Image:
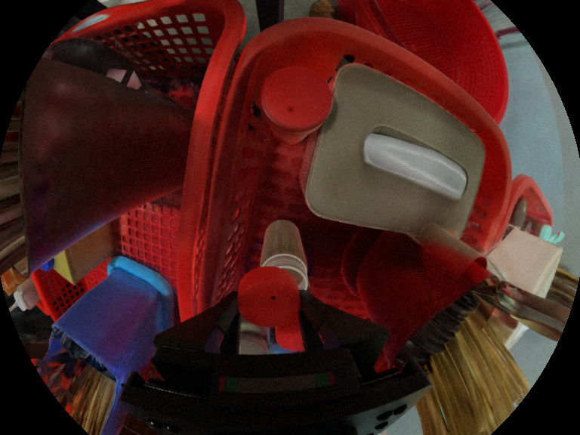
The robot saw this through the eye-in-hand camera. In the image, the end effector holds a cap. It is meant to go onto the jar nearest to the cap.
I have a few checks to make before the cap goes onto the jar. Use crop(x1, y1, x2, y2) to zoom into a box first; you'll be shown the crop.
crop(200, 250, 320, 370)
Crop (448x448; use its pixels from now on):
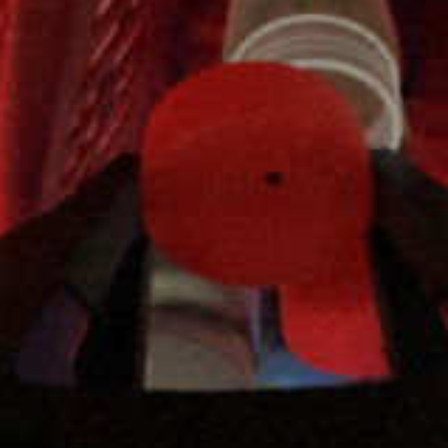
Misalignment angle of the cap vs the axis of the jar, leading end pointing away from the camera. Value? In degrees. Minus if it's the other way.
1
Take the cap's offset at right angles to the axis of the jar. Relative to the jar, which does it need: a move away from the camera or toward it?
toward
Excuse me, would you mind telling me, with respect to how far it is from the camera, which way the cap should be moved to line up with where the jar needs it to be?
Nearer the camera
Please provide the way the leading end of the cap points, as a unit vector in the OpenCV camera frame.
[-0.12, -0.29, 0.95]
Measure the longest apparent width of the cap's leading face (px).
224
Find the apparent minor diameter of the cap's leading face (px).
175
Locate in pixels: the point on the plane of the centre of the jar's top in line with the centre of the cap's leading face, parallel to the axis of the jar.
(255, 142)
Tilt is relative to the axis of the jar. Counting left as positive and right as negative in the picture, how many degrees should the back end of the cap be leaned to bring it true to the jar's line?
4°
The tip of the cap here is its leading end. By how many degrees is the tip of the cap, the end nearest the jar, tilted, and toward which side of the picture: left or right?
4° to the left
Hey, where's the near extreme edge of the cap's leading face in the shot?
(254, 59)
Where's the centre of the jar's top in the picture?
(313, 135)
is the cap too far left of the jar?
yes
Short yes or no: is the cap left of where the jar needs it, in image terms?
Yes
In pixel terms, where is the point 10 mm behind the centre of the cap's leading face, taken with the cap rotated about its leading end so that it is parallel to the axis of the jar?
(252, 188)
